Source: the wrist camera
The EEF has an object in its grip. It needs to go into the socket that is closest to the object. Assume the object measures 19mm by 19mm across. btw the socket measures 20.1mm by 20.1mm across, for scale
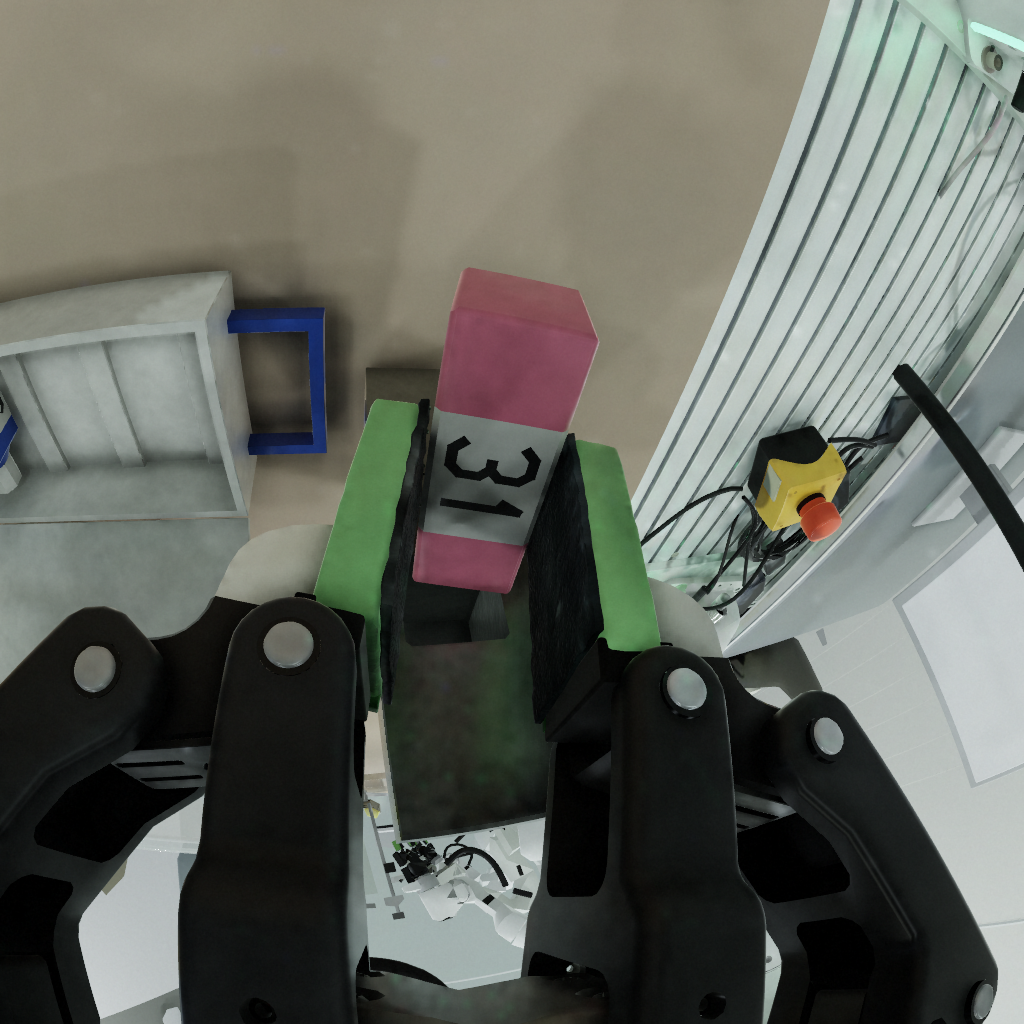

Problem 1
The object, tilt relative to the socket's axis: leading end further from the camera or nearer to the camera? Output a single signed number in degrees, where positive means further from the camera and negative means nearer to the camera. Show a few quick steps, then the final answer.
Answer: If it were straight, the object would be seen about 35° from end-on
It's seen about 41° from end-on
Its back end leans 41 - 35 = 6° further from the camera, so its leading end points nearer to the camera
Final answer: -6
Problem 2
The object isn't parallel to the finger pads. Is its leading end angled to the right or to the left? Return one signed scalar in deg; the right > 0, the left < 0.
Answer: 0
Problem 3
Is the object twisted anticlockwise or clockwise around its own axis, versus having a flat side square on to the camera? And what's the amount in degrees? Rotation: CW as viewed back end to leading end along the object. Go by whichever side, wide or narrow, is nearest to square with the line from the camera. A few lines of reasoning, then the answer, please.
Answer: Across its leading end, its midline runs from (417, 546) to (509, 559)
Square to the camera, that would run from (417, 542) to (509, 563)
So it's rolled about 7° anticlockwise
Final answer: 7 degrees anticlockwise
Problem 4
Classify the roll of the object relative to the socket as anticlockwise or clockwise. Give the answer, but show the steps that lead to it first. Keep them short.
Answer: Across its leading end, its midline runs from (417, 546) to (509, 559)
Matched to the socket, that would run from (416, 554) to (508, 551)
So it's rolled about 13° clockwise
Final answer: clockwise
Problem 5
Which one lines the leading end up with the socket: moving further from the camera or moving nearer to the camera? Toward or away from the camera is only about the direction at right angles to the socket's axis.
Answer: nearer
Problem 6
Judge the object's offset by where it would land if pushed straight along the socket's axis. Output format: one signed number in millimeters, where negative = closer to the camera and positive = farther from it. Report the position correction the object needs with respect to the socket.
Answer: -8.7
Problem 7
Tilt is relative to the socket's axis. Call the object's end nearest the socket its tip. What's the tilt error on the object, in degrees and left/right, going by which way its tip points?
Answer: 2° right
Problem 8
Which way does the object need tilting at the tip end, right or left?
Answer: Left
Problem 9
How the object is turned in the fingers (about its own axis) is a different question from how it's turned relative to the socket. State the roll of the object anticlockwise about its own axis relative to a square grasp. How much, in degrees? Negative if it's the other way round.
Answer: 0
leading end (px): (463, 553)
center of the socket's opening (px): (451, 596)
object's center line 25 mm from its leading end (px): (485, 457)
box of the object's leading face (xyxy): [411, 513, 509, 597]
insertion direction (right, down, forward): [-0.23, 0.62, 0.75]
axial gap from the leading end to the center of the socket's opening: 2.9 mm
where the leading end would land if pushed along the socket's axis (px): (461, 561)
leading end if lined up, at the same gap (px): (453, 588)
